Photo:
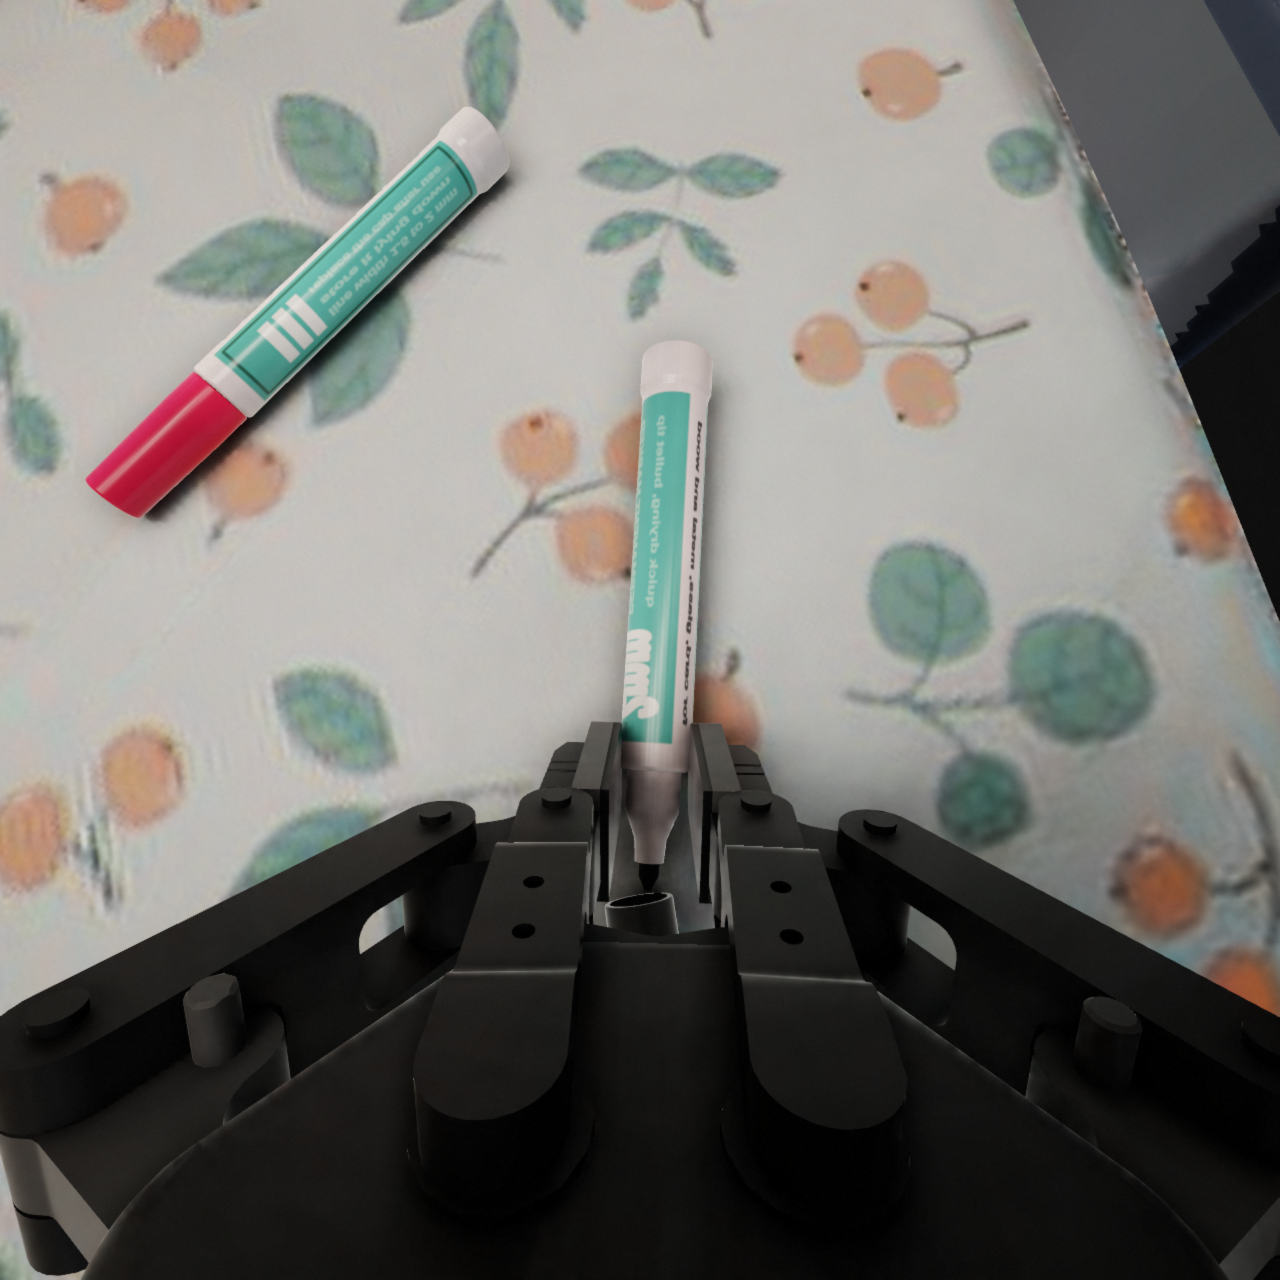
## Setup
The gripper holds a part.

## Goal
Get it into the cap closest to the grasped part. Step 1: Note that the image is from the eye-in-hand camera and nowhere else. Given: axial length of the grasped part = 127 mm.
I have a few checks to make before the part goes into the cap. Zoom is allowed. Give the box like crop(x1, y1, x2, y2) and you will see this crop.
crop(570, 760, 760, 950)
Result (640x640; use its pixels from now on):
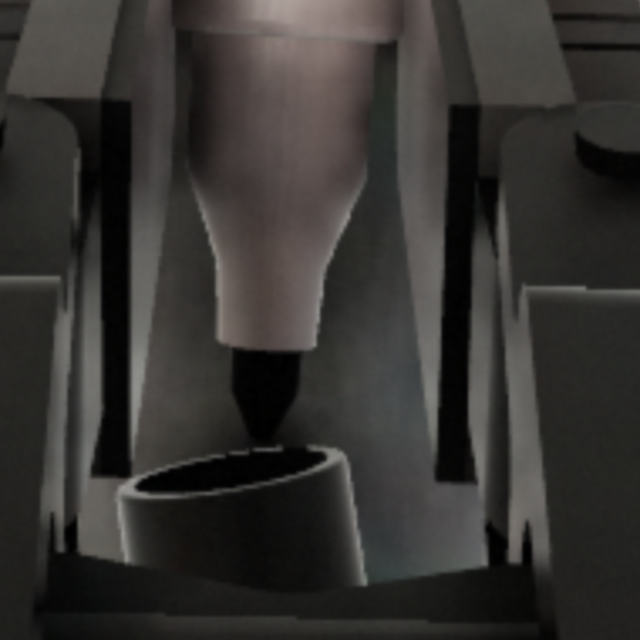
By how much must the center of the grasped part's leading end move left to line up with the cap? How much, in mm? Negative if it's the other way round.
2
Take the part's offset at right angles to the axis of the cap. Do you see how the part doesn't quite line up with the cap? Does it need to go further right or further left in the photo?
It needs to go further left.
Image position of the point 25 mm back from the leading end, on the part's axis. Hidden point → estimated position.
[283, 50]
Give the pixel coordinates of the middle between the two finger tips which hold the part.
[285, 53]
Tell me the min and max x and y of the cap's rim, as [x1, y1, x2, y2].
[134, 449, 327, 494]
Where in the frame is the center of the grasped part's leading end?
[261, 437]
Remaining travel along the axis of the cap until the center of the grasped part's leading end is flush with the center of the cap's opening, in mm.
2 mm
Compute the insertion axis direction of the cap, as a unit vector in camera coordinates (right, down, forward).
[0.15, 0.97, -0.20]
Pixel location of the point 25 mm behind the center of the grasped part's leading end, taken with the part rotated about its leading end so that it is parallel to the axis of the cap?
[205, 53]
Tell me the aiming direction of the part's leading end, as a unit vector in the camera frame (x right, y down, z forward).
[-0.06, 0.99, -0.16]
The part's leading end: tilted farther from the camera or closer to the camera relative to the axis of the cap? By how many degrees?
farther, 3°
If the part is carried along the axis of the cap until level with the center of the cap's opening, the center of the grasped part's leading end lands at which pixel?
[265, 466]
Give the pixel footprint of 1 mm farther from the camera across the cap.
2.6
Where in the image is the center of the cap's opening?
[231, 471]
